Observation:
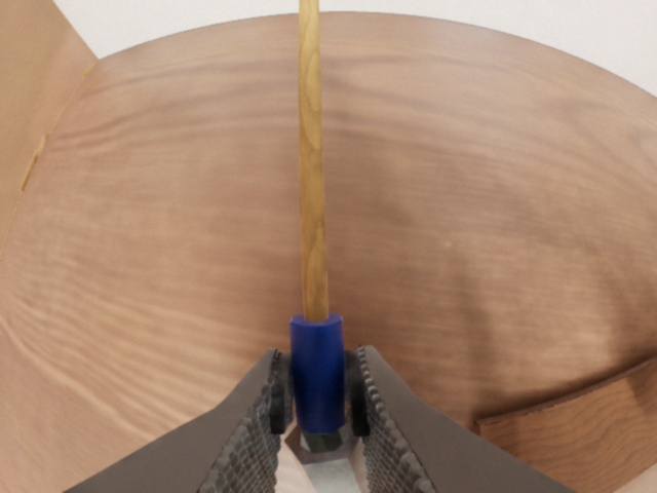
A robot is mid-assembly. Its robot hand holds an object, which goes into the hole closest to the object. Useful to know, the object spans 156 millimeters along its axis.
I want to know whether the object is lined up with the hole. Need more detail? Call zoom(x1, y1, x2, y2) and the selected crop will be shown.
zoom(170, 283, 380, 493)
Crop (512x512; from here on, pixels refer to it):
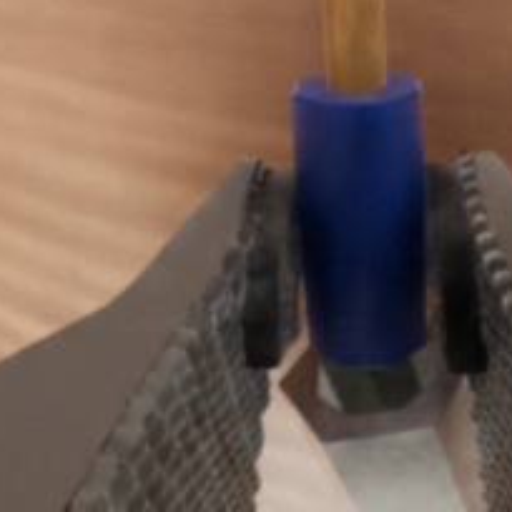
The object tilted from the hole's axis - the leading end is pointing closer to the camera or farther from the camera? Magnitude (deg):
Closer, 6.1 degrees
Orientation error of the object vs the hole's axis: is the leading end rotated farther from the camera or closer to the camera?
Closer
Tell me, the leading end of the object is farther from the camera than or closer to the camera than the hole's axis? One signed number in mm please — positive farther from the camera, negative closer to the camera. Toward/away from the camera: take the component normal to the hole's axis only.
0.1
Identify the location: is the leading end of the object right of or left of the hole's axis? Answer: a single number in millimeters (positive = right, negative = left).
0.5
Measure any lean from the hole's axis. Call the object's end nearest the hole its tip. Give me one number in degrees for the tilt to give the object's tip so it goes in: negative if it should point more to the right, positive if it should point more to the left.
-13.8°
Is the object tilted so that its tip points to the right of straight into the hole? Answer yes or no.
no
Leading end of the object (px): [368, 337]
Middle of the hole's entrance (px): [376, 369]
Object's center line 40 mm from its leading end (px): [355, 52]
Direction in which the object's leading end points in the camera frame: [0.03, 1.00, 0.03]
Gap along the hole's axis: 6.3 mm
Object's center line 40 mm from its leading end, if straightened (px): [277, 78]
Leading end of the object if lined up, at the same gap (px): [364, 339]
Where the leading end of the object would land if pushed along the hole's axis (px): [380, 367]
